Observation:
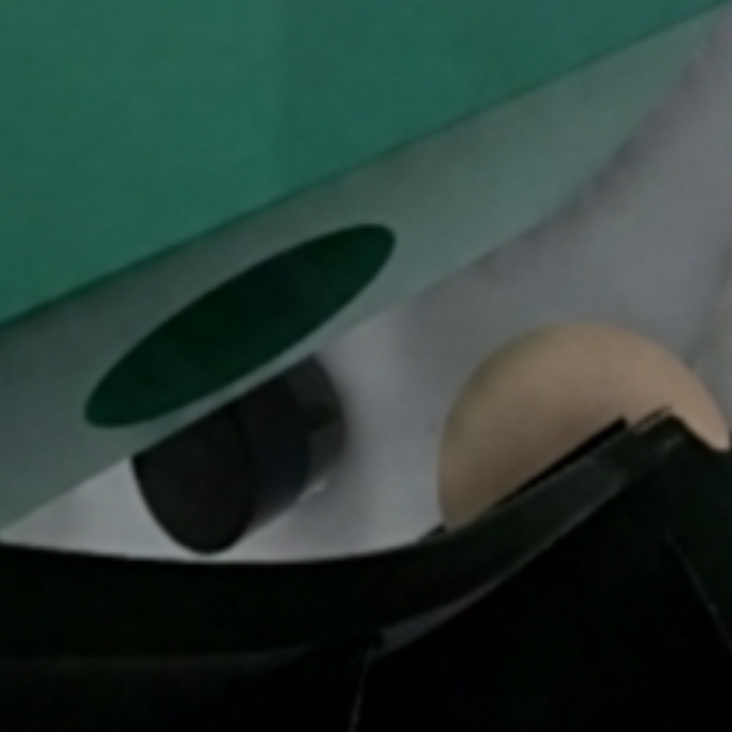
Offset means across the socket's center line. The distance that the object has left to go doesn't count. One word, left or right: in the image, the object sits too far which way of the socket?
right

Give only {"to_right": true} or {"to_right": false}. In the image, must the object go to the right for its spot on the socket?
{"to_right": false}

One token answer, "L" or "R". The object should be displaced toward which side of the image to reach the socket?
L

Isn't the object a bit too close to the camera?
No

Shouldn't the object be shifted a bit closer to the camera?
Yes

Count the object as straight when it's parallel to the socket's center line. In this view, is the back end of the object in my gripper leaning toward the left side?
Yes

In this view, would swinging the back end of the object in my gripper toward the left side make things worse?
Yes
